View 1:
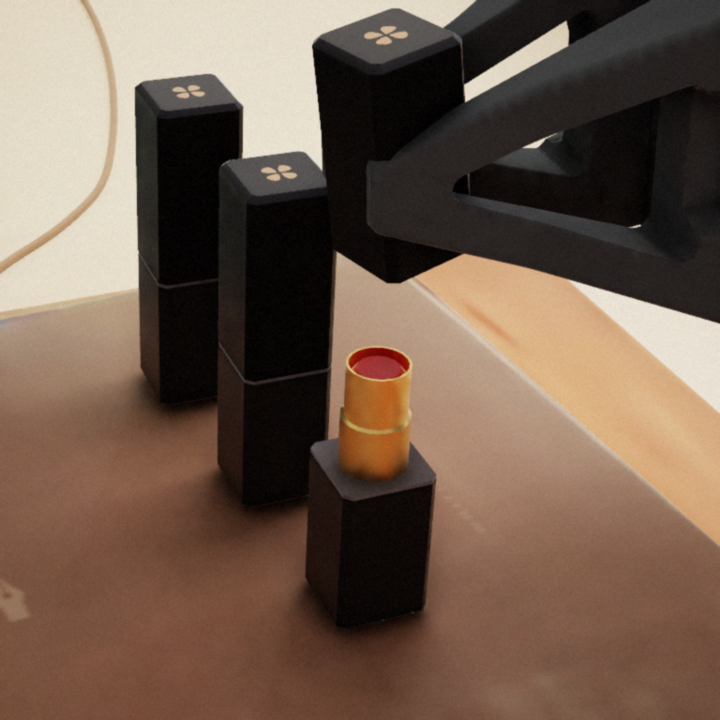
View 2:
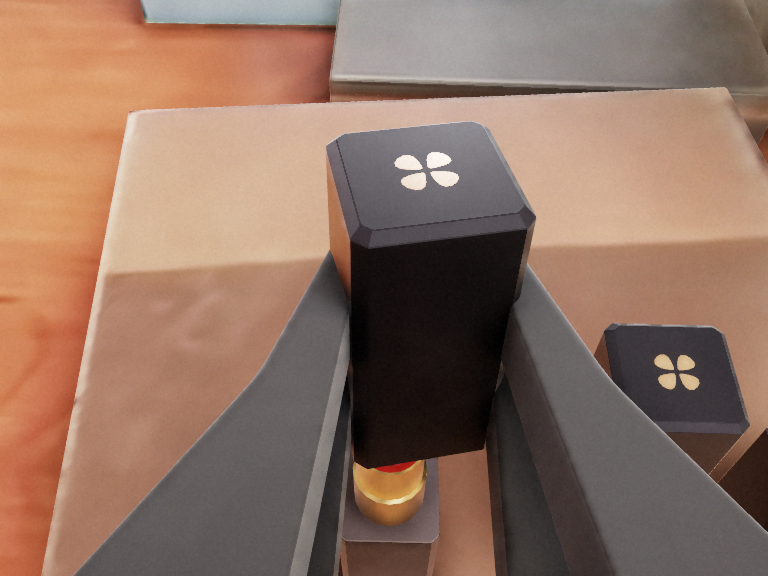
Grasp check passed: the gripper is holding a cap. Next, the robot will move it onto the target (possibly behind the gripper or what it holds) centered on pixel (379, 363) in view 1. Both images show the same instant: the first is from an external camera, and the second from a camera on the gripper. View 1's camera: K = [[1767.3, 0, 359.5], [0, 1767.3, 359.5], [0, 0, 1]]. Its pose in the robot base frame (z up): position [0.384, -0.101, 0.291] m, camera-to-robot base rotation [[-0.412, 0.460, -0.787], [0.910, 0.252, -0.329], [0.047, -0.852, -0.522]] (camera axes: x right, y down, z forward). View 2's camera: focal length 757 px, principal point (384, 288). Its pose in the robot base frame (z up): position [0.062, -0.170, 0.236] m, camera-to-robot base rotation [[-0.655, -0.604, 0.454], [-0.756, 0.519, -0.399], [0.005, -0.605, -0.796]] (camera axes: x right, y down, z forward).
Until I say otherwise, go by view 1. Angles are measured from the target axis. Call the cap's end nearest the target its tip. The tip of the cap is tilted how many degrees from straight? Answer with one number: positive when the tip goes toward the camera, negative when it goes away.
-3°
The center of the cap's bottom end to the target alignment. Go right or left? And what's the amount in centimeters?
0.31 cm left
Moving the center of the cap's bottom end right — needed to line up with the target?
No
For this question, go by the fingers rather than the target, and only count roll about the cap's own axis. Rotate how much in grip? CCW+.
-13°
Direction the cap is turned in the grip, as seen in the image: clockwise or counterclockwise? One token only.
counterclockwise
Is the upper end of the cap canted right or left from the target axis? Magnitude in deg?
7° left
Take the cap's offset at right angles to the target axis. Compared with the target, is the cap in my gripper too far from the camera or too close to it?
It's too far from the camera.
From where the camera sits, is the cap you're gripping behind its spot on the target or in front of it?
Behind
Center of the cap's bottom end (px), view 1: (402, 246)
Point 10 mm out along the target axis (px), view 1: (381, 319)
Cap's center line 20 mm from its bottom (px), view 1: (395, 154)
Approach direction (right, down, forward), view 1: [-0.05, 0.85, 0.52]
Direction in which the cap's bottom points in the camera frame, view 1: [0.08, 0.83, 0.56]
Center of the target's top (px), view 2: (390, 441)
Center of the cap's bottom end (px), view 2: (409, 402)
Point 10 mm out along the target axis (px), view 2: (391, 415)
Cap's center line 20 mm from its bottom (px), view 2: (416, 313)
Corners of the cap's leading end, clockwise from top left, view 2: (333, 360), (456, 342), (494, 447), (355, 471)
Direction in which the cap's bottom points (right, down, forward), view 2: [-0.02, 0.71, 0.71]
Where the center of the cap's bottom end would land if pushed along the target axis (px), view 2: (405, 466)
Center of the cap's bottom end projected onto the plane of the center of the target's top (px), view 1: (395, 352)
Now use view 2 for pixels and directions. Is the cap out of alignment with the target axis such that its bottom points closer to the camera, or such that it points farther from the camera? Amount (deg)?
8° closer
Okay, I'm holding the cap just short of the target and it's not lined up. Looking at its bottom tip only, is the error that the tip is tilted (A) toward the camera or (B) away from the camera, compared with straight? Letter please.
A
